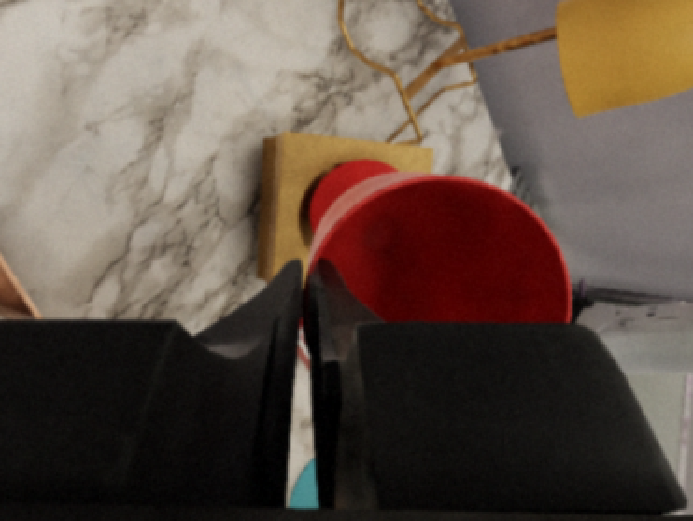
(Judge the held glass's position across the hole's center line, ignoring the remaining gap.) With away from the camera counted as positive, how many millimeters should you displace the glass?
-3 mm

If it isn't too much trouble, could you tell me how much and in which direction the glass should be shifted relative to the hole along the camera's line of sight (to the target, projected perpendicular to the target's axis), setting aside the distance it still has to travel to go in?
3 mm toward the camera

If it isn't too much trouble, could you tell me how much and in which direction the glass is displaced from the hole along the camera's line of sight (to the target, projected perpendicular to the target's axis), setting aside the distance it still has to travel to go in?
3 mm away from the camera

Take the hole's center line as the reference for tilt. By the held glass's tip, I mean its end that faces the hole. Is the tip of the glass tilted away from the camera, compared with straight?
Yes

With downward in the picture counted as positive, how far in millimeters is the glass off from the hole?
-5 mm

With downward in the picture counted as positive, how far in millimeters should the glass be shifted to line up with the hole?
+5 mm

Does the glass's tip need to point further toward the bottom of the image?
Yes

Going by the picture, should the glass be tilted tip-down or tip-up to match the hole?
tip-down
